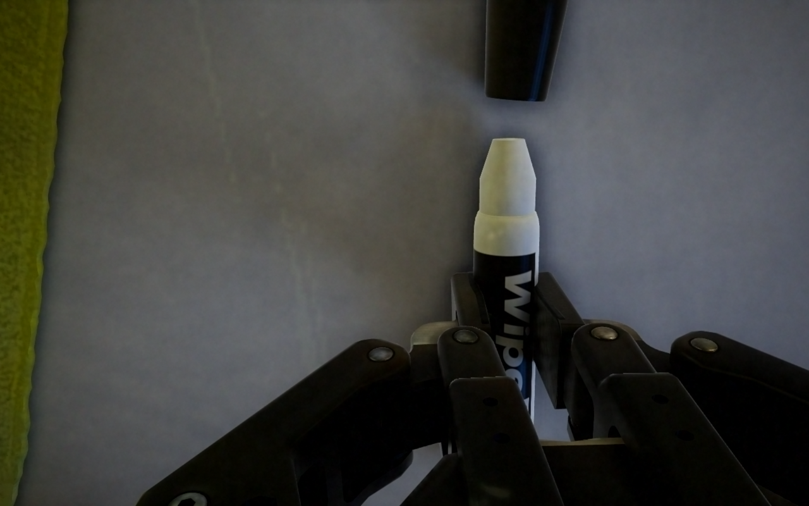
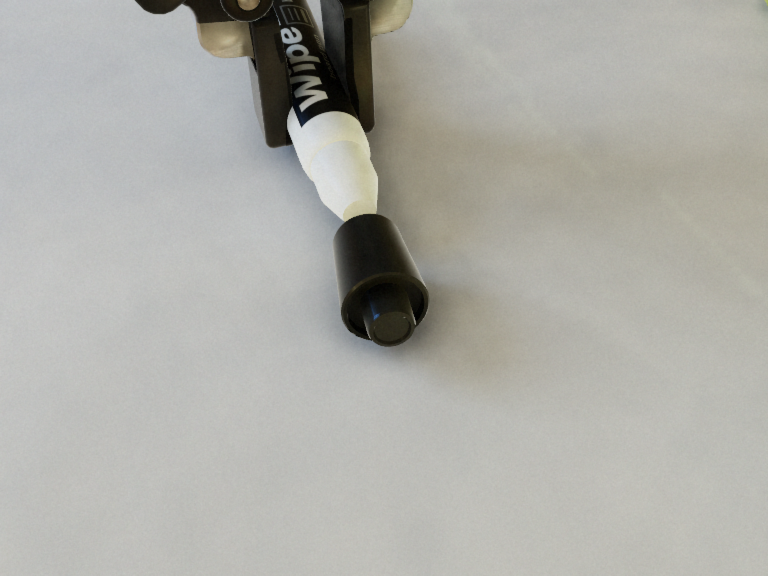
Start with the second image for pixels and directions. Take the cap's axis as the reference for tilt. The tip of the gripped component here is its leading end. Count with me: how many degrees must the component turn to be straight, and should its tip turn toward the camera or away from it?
5 degrees, toward the camera.
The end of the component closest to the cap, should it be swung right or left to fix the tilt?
It should be swung left.
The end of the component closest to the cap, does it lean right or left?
It leans right.
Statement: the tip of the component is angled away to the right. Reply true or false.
true
